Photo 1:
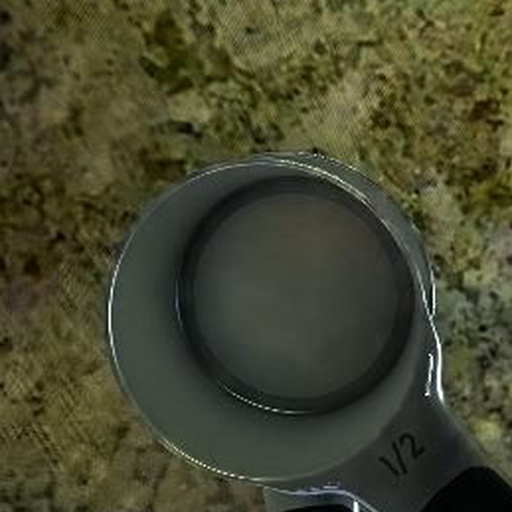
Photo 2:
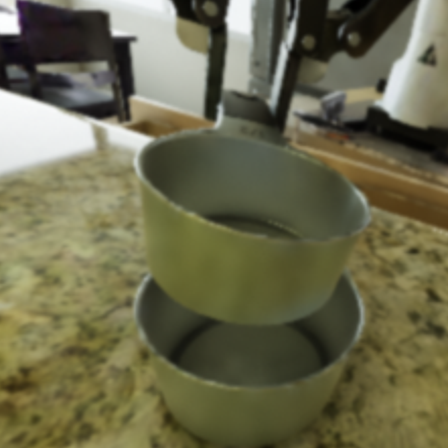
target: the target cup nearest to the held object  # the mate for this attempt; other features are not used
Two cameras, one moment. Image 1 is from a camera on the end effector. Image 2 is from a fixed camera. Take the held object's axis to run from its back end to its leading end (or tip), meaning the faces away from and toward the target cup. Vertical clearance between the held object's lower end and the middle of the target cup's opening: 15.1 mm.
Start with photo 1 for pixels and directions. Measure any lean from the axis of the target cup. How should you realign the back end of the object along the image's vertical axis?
Tilt it up
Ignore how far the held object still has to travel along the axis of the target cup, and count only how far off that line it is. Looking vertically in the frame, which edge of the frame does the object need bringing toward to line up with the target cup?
The bottom edge
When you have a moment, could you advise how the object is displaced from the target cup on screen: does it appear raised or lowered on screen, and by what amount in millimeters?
Raised, 2 mm
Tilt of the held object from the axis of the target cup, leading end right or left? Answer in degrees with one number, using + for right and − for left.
5
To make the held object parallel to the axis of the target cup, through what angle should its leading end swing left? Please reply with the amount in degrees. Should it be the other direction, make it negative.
5
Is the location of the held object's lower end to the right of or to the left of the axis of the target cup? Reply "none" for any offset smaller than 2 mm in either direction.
right
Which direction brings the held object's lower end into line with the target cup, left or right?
left
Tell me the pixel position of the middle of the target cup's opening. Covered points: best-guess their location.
(286, 298)
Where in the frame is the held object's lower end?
(294, 296)
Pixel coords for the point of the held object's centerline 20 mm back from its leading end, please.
(277, 311)
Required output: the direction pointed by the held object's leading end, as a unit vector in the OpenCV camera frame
[0.09, -0.06, 0.99]
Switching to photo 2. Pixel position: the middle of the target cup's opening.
(258, 295)
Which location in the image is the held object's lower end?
(248, 263)
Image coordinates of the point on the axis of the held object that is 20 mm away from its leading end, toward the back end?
(257, 216)
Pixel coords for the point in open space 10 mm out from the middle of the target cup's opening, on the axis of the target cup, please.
(260, 276)
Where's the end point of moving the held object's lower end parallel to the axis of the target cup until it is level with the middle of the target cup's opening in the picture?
(246, 293)
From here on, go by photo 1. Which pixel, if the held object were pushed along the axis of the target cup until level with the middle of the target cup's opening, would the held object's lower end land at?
(301, 290)
